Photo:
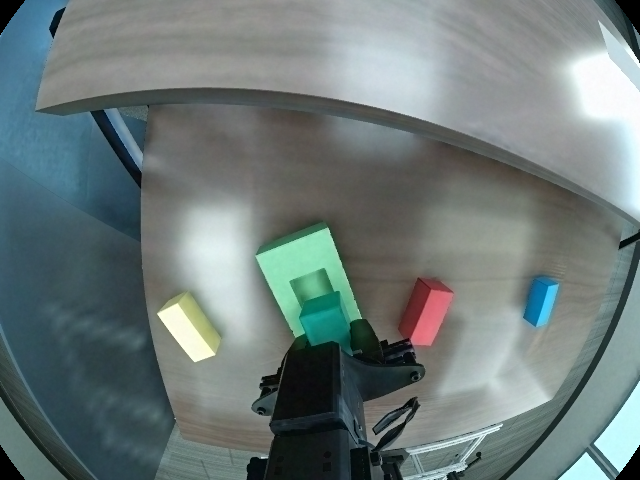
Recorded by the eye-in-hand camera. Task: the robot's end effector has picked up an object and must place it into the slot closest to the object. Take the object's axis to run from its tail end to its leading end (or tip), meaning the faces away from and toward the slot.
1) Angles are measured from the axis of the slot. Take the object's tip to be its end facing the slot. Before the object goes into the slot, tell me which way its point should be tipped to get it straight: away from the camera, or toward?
Toward

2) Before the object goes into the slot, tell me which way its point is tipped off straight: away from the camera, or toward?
Away

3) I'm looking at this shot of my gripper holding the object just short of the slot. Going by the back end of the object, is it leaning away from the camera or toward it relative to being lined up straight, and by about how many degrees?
Toward the camera, 6°

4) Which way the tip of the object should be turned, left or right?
It should be turned to the left.

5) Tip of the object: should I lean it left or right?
Left.

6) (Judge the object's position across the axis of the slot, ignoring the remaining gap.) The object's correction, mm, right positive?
-7.0 mm

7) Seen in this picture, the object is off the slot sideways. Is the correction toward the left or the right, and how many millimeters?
Toward the left, 7.0 mm

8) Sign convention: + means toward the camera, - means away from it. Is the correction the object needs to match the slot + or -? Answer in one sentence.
The correction is +.

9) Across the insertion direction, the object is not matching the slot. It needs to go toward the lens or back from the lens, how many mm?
Toward the lens, 13.5 mm.

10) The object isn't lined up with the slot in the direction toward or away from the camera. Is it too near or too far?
Too far
